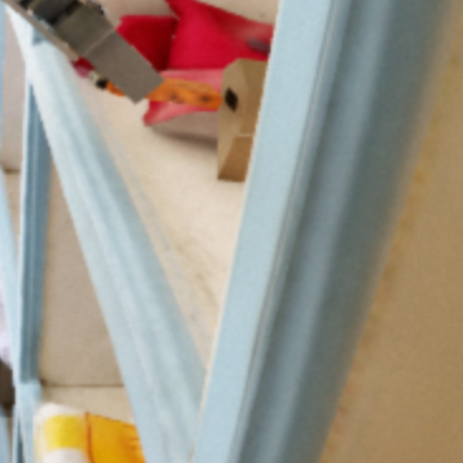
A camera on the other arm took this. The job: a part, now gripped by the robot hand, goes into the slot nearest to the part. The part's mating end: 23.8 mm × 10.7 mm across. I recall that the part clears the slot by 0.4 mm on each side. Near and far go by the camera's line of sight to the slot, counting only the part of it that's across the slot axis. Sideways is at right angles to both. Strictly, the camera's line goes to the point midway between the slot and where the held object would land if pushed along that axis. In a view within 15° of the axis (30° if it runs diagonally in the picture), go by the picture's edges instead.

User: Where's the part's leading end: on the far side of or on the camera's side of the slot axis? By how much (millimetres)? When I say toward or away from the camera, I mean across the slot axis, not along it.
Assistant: Hard to tell from this view: somewhere between 6.0 mm to the camera's side and 15.0 mm to the far side. I'd look again from closer, or from another side.
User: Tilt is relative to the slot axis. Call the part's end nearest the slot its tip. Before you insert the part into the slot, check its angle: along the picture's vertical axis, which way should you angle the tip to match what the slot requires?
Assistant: Up
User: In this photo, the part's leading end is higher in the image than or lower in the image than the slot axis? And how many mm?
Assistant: higher, 0.8 mm
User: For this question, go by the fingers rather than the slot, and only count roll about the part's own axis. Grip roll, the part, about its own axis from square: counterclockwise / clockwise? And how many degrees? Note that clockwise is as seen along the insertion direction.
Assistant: Unclear from this view: somewhere between 29 degrees clockwise and 4 degrees counterclockwise. A closer look or another angle would help.
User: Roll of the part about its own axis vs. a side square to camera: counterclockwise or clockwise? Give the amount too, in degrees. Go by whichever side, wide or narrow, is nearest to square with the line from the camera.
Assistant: Can't tell exactly from this view: probably between 39 degrees clockwise and 5 degrees clockwise. A closer look or another angle would help.
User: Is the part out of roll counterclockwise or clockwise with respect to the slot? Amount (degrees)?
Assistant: Hard to tell from this view: probably between 12 degrees clockwise and 21 degrees counterclockwise. I'd look again from closer, or from another side.
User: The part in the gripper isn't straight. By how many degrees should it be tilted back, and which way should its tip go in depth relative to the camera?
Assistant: 14°, tip toward the camera
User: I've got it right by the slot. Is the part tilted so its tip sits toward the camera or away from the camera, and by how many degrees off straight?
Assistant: Tip away from the camera, 14°
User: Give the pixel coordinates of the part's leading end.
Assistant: [213, 96]
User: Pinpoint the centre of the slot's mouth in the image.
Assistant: [231, 99]
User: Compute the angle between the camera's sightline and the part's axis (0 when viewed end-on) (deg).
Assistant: 59 degrees
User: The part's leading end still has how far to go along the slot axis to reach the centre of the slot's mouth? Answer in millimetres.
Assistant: 7.8 mm
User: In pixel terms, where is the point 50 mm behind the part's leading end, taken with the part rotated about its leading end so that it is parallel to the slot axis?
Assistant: [131, 90]
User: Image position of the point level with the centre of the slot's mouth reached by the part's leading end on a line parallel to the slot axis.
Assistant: [225, 97]
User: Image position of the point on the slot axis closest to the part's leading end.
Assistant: [218, 98]
